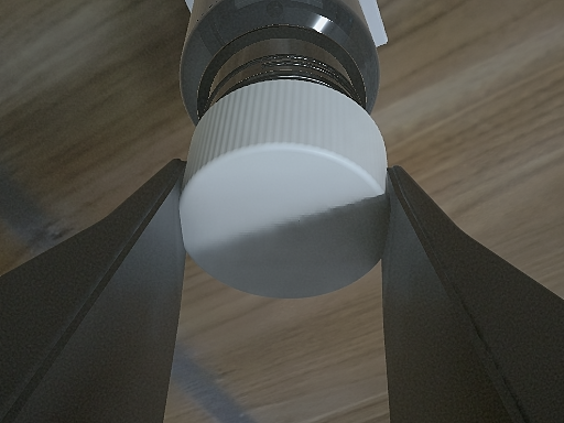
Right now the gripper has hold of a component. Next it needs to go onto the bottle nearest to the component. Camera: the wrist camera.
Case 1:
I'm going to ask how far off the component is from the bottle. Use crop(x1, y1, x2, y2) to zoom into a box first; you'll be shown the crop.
crop(80, 0, 380, 300)
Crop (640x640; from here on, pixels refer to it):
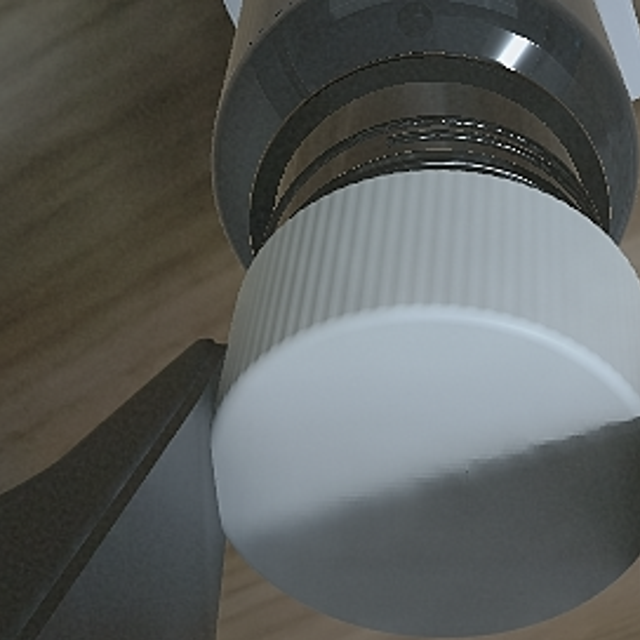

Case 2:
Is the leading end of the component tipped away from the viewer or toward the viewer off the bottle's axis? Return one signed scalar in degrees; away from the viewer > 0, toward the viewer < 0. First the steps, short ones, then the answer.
Leading end at [442, 348]
10 mm back along its center line: [438, 424]
If it were straight, that would be at [447, 413]
The difference has a component of 10.2 px away from the viewer
At about 9.66 px/mm, that's 10.2 / 9.66 = 1.1 mm
Its back end leans asin(1.1 / 10) = 6° that way, so its leading end points toward the viewer
Answer: -6

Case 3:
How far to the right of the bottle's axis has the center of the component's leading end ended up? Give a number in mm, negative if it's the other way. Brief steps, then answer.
Leading end at [442, 348], bottle at [436, 322]
Gap along the axis ≈ 4.7 mm
Pushed straight on, it lands at [440, 320]
Its miss has a component of 3.5 px to the right
Scale that way ≈ 10.87 px/mm
Offset = 3.5 / 10.87 = 0.3 mm
Answer: 0.3

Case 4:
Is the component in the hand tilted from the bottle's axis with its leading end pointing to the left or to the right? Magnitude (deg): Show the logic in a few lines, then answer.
Leading end at [442, 348]
10 mm back along its center line: [438, 424]
If it were straight, that would be at [447, 413]
The difference has a component of 10.0 px to the left
At about 11.92 px/mm, that's 10.0 / 11.92 = 0.8 mm
Its back end leans asin(0.8 / 10) = 5° that way, so its leading end points to the right
Answer: Right, 5°
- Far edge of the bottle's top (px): [447, 465]
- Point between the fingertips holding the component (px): [450, 415]
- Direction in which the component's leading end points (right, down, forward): [0.04, -0.69, 0.72]
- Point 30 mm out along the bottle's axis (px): [452, 534]
